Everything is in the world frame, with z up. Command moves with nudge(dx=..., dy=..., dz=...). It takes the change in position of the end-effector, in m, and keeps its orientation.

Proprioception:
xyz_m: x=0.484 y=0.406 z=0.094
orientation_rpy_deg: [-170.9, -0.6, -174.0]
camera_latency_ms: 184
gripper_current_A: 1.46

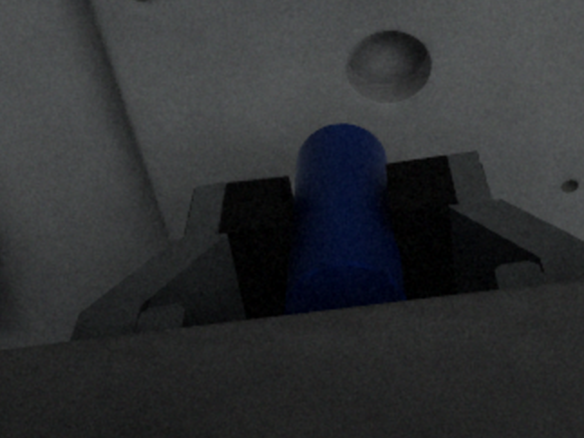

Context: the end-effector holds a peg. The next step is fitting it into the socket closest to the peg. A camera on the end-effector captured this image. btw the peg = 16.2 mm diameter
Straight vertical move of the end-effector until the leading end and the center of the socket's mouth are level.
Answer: nudge(dx=0.000, dy=0.000, dz=-0.031)
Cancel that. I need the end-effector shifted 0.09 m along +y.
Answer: nudge(dx=0.000, dy=0.090, dz=0.000)
